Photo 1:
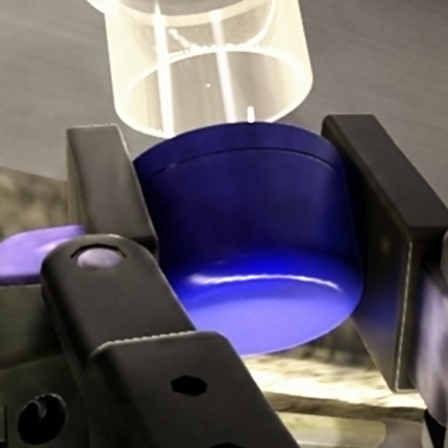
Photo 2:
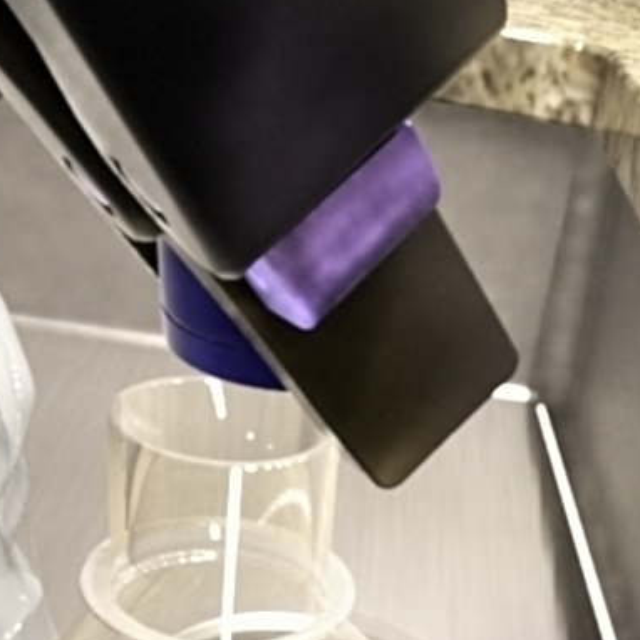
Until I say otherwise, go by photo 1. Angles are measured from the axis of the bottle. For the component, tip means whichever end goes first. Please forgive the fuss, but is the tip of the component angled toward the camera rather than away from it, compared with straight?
No
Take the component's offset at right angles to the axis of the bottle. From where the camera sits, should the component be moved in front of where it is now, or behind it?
in front
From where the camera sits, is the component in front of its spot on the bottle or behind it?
behind
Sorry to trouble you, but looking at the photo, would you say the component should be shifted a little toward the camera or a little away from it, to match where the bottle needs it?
toward
